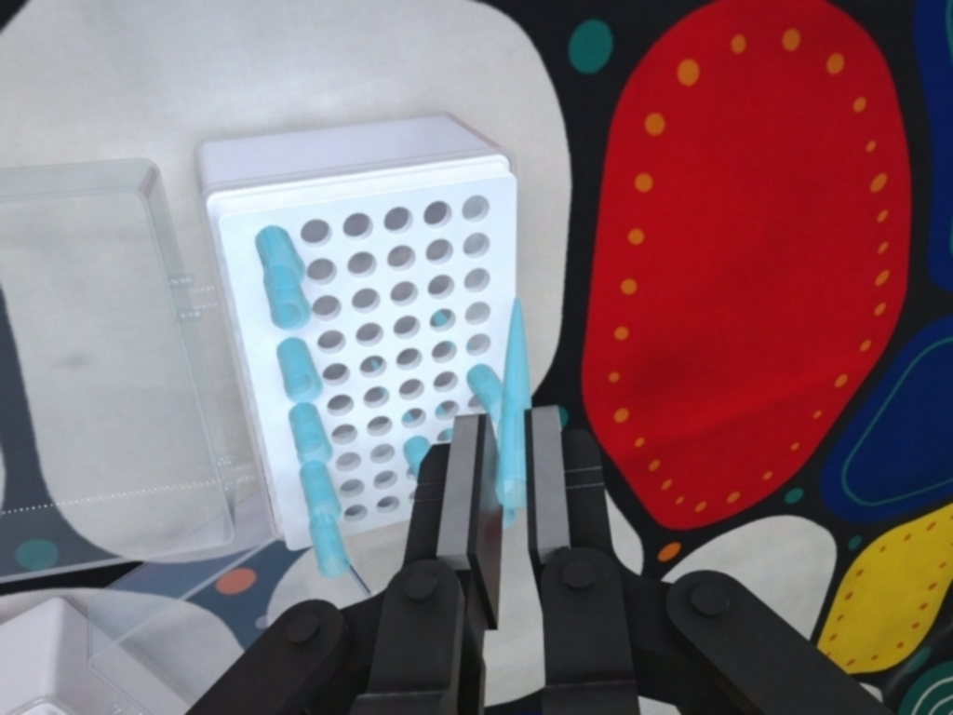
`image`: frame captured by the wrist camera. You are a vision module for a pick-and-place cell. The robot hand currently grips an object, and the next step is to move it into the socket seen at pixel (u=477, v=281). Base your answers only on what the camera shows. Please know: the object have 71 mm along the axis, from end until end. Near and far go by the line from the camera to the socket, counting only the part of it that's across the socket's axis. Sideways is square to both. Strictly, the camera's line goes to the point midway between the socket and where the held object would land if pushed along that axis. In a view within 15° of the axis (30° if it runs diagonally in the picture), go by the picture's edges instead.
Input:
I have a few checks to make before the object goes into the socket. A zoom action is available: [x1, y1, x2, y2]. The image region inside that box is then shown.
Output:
[400, 210, 610, 420]
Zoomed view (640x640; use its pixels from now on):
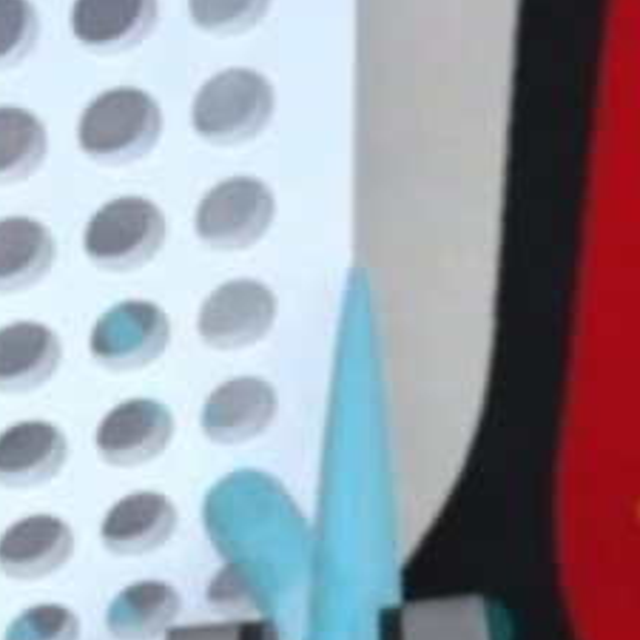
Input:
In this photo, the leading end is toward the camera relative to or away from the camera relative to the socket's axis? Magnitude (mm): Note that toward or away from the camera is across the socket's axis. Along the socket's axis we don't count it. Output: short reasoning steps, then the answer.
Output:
Leading end at (356,270), socket at (235,216)
Gap along the axis ≈ 9.2 mm
Pushed straight in, it lands at (317,227)
Its miss has a component of 62.5 px away from the camera
Scale that way ≈ 9.04 px/mm
Offset = 62.5 / 9.04 = 6.9 mm
=> Away, 6.9 mm
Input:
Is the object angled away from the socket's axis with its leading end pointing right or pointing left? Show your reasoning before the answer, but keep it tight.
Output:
Leading end at (356,270)
30 mm back along its center line: (355,476)
If it were straight, that would be at (505,433)
The difference has a component of 140.9 px left
At about 12.58 px/mm, that's 140.9 / 12.58 = 11.2 mm
Its tail end leans asin(11.2 / 30) = 22° that way, so its leading end points right
=> Right
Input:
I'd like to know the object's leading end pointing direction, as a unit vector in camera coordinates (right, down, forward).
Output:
[0.05, -0.61, 0.79]
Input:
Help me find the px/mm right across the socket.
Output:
10.9
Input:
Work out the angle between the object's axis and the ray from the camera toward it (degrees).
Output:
33 degrees
